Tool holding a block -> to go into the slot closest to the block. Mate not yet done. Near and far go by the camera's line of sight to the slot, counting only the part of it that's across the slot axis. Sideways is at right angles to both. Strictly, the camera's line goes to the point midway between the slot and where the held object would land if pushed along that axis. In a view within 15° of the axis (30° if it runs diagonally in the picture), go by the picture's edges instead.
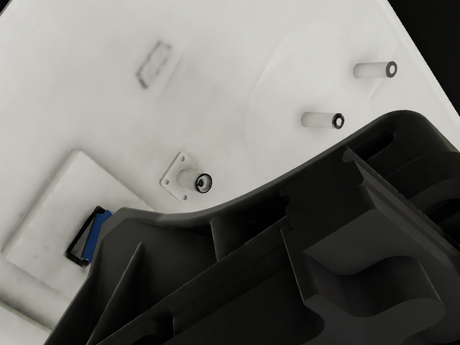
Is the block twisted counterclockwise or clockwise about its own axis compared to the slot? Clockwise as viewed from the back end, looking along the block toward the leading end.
counterclockwise

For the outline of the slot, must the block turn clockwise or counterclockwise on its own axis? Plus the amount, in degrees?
clockwise, 12°

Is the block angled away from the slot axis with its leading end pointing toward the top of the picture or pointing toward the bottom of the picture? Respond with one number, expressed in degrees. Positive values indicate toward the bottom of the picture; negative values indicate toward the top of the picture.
9

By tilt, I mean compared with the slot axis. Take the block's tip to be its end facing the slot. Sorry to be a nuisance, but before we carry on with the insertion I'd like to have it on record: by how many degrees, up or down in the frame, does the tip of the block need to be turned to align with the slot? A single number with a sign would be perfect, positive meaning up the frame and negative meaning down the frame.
+9°
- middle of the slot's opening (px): [90, 236]
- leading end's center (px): [94, 238]
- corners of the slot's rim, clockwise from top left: [97, 212], [110, 221], [83, 261], [69, 252]
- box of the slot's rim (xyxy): [69, 212, 110, 261]
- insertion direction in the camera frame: [-0.43, -0.20, 0.88]
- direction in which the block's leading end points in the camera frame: [-0.44, -0.01, 0.90]
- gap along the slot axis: 4.5 mm
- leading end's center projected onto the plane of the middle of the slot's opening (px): [90, 235]
